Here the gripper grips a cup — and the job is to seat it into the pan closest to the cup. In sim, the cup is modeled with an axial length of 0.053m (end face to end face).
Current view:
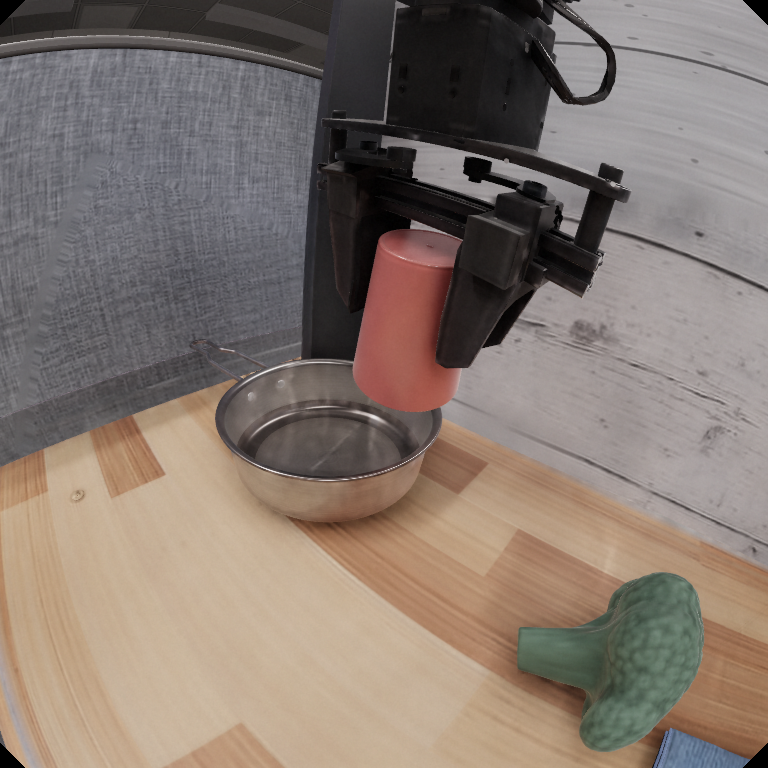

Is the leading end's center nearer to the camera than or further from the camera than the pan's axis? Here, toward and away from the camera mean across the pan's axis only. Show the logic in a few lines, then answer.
Leading end at [406, 373], pan at [328, 405]
Gap along the axis ≈ 19.6 mm
Pushed straight in, it lands at [401, 415]
Its miss has a component of 5.5 px nearer to the camera
Scale that way ≈ 1.23 px/mm
Offset = 5.5 / 1.23 = 4.5 mm
=> Nearer

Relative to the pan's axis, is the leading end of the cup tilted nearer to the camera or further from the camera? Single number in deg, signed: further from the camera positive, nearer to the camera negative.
+16

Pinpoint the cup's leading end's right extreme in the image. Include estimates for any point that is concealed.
[458, 377]

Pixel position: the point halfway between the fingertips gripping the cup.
[411, 327]

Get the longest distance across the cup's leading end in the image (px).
107

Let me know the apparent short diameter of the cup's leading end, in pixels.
69

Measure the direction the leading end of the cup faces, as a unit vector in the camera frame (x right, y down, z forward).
[-0.11, 0.73, 0.67]

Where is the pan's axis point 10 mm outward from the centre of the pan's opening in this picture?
[328, 384]
